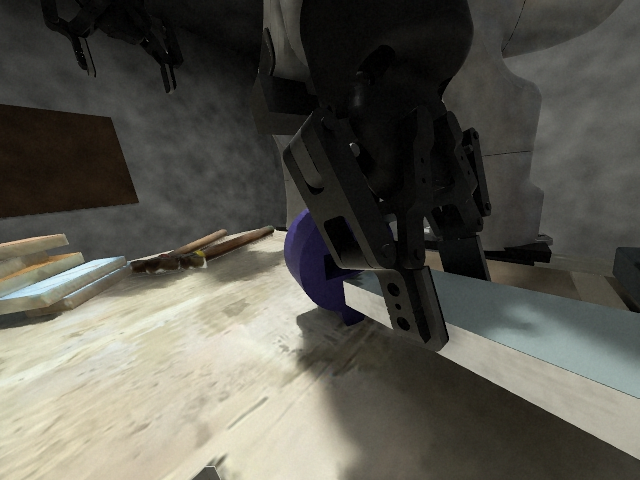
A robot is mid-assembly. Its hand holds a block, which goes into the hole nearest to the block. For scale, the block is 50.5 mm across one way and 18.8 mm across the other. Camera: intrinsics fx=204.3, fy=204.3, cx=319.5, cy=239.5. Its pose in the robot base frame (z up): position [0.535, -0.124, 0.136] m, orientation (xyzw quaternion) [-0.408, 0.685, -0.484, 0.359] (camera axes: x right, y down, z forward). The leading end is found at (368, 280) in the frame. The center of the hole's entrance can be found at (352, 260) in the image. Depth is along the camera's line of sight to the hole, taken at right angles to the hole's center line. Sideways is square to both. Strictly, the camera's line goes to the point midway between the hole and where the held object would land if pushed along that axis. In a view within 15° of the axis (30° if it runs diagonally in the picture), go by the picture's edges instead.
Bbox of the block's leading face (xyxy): [342, 259, 389, 304]
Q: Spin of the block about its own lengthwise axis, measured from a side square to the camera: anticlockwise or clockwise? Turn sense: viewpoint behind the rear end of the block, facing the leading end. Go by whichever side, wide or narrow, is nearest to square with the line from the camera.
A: Anticlockwise
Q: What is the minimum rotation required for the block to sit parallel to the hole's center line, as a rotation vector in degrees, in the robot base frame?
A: [0, -4, -12]
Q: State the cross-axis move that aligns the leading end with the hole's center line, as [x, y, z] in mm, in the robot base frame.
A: [0.0, -2.3, 7.9]
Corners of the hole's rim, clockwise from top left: (323, 255), (377, 242), (377, 265), (326, 280)
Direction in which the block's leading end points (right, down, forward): [-0.58, -0.10, 0.81]
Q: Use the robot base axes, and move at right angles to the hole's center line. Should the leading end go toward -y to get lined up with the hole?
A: Yes
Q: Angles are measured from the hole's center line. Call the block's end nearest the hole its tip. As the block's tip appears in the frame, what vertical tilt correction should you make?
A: Tip tilted up
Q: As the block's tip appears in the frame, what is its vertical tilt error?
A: Tip tilted down
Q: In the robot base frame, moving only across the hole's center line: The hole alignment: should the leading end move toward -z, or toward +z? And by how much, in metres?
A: +z, 0.0079 m
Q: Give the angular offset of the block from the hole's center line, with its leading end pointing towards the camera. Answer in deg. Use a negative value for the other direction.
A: +7
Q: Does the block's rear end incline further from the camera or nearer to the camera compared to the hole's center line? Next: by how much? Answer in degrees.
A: Further, 7°
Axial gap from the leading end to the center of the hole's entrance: 0.0253 m
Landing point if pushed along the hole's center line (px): (350, 269)
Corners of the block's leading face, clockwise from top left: (342, 280), (387, 259), (389, 280), (345, 304)
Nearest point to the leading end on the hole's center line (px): (370, 270)
